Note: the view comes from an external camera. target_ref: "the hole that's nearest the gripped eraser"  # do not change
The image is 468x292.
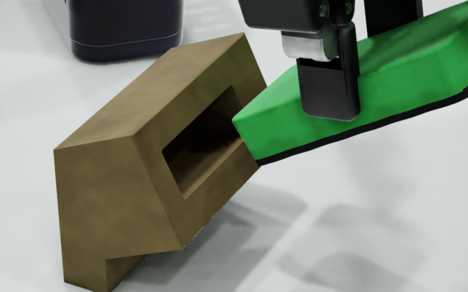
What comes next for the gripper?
Swing the gripped eraser's tail end 7° toward the bottom of the picture and 3° away from the viewer, pivoting on its leading end. Move the gripped eraser 5.1 mm toward the bottom of the picture and 25.5 mm toward the viewer. Then guide it straight in.
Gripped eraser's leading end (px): [271, 116]
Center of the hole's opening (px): [208, 140]
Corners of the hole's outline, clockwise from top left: [161, 150], [232, 83], [252, 131], [184, 201]
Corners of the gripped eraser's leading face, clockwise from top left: [228, 120], [287, 67], [311, 112], [253, 167]
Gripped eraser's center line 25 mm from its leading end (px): [319, 99]
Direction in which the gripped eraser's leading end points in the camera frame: [-0.74, 0.25, 0.63]
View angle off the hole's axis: 53°
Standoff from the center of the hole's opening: 13.3 mm
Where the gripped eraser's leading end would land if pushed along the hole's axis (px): [243, 121]
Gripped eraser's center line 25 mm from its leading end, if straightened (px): [323, 106]
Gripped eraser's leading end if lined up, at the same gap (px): [236, 136]
